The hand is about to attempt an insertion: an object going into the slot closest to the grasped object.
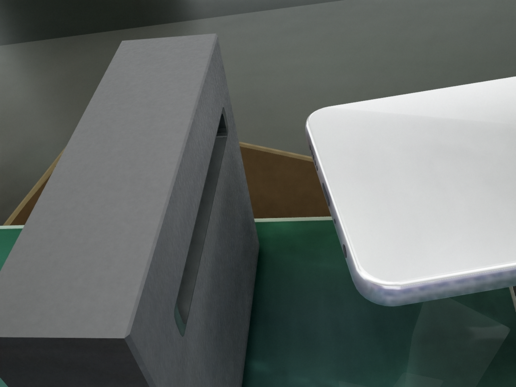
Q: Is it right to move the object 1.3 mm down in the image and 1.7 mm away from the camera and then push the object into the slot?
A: No. Tilt the object's tail end 7.7° down in the image and 10.8° toward the camera, pivoting on its leading end. Then make that move, and slide it straight in.
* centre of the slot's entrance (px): (206, 203)
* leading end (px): (325, 195)
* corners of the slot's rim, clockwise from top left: (222, 110), (227, 134), (185, 328), (176, 304)
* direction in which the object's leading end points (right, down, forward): [-0.99, 0.16, -0.03]
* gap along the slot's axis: 34.7 mm
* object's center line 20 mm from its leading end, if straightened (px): (399, 193)
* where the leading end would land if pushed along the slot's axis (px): (204, 199)
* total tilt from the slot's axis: 13.2°
